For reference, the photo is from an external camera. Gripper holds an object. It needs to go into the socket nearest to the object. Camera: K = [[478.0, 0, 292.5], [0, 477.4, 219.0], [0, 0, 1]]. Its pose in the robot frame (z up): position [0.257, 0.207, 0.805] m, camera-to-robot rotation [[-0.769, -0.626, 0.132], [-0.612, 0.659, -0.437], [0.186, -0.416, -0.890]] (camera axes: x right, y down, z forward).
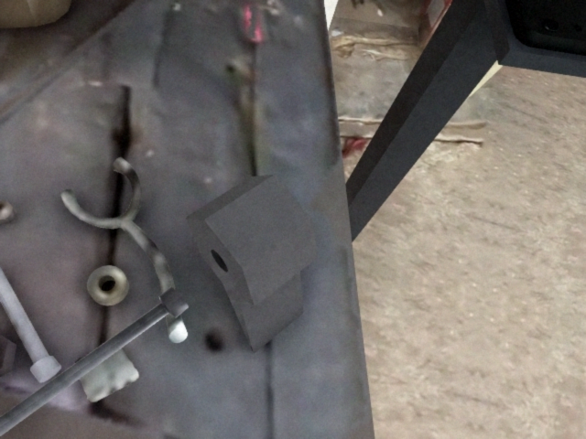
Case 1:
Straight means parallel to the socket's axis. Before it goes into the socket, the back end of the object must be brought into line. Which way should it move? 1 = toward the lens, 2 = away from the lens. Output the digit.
1

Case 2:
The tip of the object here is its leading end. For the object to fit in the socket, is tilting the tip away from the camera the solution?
Yes

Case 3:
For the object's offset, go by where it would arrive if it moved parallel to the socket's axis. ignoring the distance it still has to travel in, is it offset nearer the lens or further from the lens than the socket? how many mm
nearer the lens, 7.3 mm

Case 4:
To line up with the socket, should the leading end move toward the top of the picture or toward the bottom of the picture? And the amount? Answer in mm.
Up, 2.0 mm

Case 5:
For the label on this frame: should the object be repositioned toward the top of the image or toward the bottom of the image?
Top

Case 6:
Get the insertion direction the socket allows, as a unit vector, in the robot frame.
[-0.19, -0.98, 0.00]

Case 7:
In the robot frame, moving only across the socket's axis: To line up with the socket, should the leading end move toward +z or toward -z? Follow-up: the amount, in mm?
-z, 6.6 mm

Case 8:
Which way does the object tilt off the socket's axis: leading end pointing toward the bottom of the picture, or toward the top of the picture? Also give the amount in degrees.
Up, 1°

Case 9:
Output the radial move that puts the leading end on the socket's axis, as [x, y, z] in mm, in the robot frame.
[3.7, -0.7, -6.6]
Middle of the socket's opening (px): (219, 260)
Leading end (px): (180, 296)
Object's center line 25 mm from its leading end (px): (100, 355)
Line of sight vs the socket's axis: 76°
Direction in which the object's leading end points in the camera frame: [0.76, -0.56, 0.33]
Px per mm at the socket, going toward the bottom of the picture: 3.3
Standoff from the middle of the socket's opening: 16.4 mm
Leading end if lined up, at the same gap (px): (173, 292)
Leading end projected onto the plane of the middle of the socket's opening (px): (228, 262)
